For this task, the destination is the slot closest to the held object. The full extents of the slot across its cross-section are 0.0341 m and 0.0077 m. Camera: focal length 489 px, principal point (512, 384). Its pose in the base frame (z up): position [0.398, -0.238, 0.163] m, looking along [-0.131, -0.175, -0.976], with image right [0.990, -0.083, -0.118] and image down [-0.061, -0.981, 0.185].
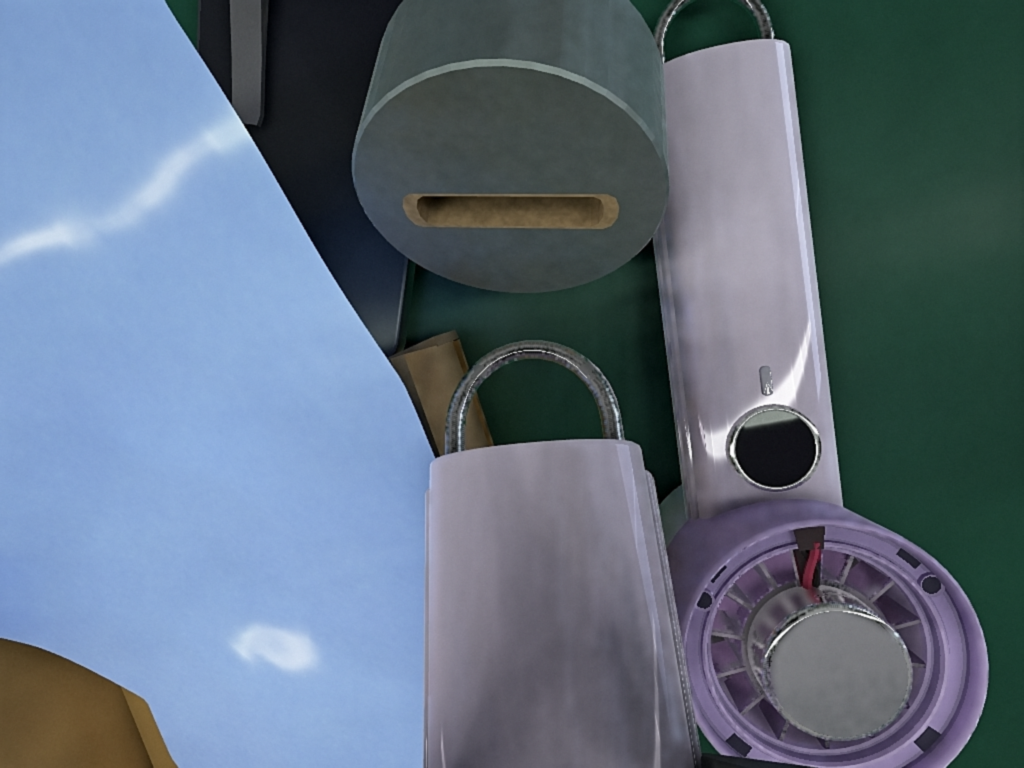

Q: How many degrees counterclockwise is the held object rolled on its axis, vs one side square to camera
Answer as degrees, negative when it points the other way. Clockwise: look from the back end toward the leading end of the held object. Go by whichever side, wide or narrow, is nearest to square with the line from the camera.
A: 2
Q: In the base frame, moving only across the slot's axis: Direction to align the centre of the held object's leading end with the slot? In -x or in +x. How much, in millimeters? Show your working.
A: Move right ≈ -5.2 mm, along [0.98, -0.17, -0.11]
Move away from the camera ≈ -12.8 mm, along [-0.18, -0.51, -0.84]
x: -5.2 × 0.98 + -12.8 × -0.18 = -2.8 mm
=> -x, 2.8 mm
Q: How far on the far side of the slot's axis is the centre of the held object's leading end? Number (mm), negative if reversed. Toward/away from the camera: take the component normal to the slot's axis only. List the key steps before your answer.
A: Leading end at (525, 341), slot at (508, 211)
Gap along the axis ≈ 19.6 mm
Pushed straight in, it lands at (531, 256)
Its miss has a component of 42.5 px away from the camera
Scale that way ≈ 3.32 px/mm
Offset = 42.5 / 3.32 = 12.8 mm
=> 12.8
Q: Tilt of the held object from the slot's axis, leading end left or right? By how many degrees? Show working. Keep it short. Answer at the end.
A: Leading end at (525, 341)
50 mm back along its center line: (549, 631)
If it were straight, that would be at (501, 630)
The difference has a component of 46.8 px right
At about 6.49 px/mm, that's 46.8 / 6.49 = 7.2 mm
Its back end leans asin(7.2 / 50) = 8° that way, so its leading end points left
=> left, 8°
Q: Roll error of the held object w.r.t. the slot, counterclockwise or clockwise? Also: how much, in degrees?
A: counterclockwise, 1°
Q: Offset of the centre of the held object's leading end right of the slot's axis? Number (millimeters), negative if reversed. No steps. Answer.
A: 5.2
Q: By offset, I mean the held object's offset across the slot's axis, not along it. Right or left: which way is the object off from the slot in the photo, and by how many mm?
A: Right, 5.2 mm
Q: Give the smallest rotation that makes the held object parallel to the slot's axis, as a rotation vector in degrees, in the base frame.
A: [0, -5, -7]
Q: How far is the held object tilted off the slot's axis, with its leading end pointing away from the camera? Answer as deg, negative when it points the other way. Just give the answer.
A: 2
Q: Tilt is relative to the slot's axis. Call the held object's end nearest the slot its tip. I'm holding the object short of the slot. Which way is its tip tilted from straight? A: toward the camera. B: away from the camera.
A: B
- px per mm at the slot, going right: 5.5
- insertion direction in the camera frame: [0.08, -0.93, 0.36]
